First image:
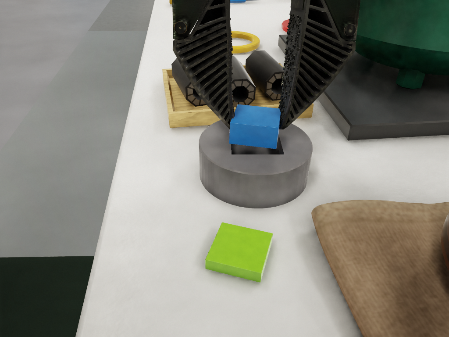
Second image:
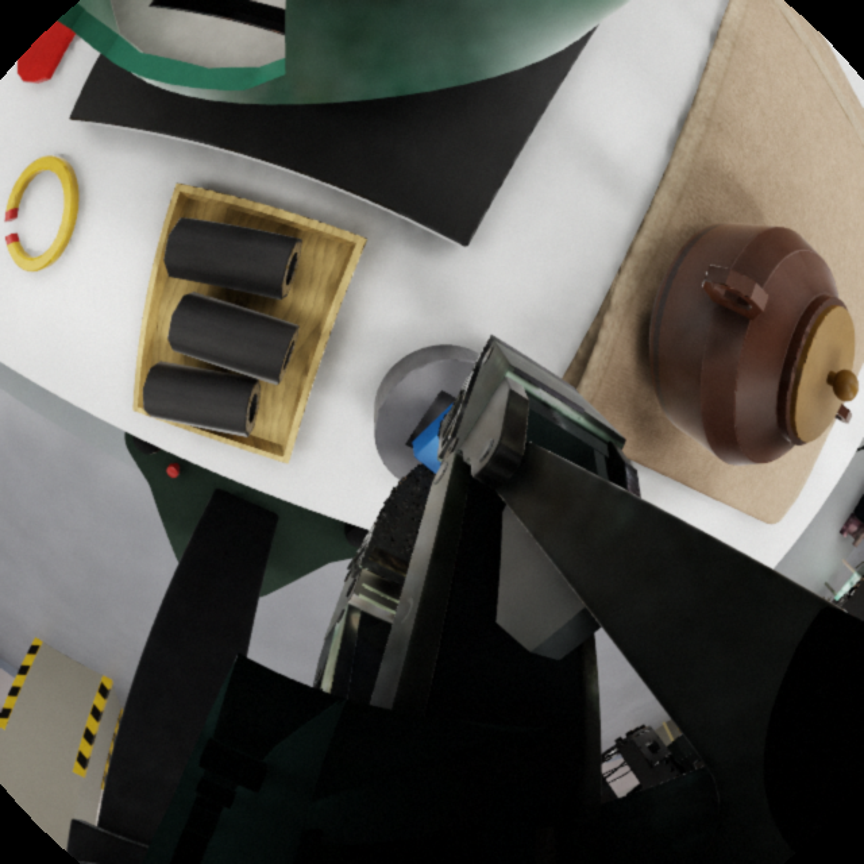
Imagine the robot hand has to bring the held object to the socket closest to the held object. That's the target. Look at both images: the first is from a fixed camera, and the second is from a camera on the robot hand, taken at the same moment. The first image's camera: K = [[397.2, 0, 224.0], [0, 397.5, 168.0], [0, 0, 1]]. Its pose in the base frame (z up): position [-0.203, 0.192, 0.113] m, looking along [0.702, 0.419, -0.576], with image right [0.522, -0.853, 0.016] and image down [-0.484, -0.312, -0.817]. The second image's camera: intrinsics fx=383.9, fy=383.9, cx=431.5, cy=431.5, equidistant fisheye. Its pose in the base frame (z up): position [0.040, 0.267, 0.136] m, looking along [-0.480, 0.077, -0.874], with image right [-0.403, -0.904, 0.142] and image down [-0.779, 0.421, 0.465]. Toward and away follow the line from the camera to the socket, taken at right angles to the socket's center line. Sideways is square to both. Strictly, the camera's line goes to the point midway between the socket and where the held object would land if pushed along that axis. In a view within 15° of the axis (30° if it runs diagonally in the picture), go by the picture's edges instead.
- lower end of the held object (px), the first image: (255, 136)
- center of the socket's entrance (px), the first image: (255, 140)
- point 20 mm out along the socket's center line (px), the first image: (257, 107)
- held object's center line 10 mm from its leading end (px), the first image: (256, 118)
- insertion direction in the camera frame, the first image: [-0.02, 0.82, 0.58]
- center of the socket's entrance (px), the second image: (450, 432)
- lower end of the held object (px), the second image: (454, 439)
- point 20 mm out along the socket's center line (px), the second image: (461, 458)
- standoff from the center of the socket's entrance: 3.8 mm
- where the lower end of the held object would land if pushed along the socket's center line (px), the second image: (453, 435)
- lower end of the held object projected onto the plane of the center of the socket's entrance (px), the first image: (254, 142)

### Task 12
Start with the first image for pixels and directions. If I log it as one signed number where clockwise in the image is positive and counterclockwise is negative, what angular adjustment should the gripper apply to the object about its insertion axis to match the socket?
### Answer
-12°

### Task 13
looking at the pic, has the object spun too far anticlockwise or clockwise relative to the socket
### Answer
clockwise

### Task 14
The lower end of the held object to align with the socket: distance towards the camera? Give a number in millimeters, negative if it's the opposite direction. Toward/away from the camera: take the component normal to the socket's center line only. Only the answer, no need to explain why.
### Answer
-1.5

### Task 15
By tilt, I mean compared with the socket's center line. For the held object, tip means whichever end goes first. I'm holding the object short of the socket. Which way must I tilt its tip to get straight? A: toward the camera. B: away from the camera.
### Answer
B

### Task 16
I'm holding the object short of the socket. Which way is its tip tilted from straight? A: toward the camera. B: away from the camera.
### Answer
A

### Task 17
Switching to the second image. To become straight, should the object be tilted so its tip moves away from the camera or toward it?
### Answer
It should be tilted so its tip moves toward the camera.

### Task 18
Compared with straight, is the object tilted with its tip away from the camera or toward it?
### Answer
It's tilted with its tip away from the camera.
